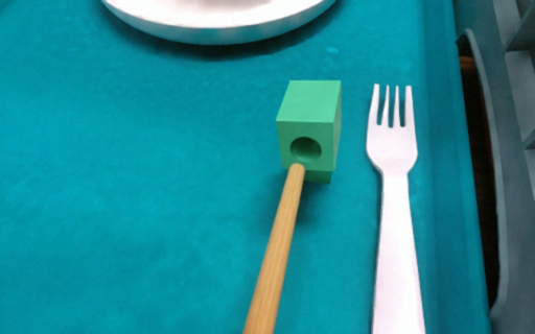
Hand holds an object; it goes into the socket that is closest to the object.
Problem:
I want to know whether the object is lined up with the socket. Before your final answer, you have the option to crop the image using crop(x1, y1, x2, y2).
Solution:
crop(240, 100, 380, 240)
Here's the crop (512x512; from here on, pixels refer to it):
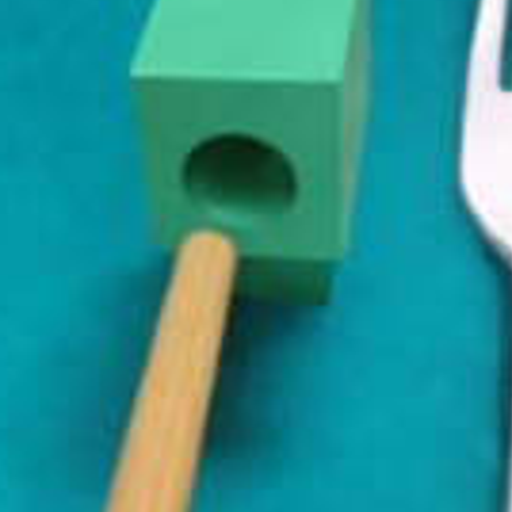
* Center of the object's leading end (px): (209, 249)
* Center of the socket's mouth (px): (238, 181)
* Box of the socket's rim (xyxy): [180, 133, 297, 226]
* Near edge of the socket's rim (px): (250, 135)
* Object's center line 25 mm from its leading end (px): (159, 458)
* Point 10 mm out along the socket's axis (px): (221, 250)
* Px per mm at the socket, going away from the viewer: 8.4
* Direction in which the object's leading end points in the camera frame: [0.20, -0.62, 0.76]
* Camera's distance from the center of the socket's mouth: 14.4 cm
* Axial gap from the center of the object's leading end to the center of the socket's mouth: 11.9 mm
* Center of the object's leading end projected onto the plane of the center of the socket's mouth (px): (230, 165)
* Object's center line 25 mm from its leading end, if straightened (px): (153, 465)
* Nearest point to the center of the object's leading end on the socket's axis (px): (217, 265)
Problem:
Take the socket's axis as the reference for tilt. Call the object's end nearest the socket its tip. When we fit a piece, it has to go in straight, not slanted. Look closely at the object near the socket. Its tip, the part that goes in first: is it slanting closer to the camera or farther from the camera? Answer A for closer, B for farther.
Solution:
B
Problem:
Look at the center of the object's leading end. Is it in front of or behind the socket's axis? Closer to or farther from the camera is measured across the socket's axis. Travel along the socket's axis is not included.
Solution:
In front
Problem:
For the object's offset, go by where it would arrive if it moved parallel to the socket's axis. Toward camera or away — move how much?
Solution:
1.6 mm away from the camera.
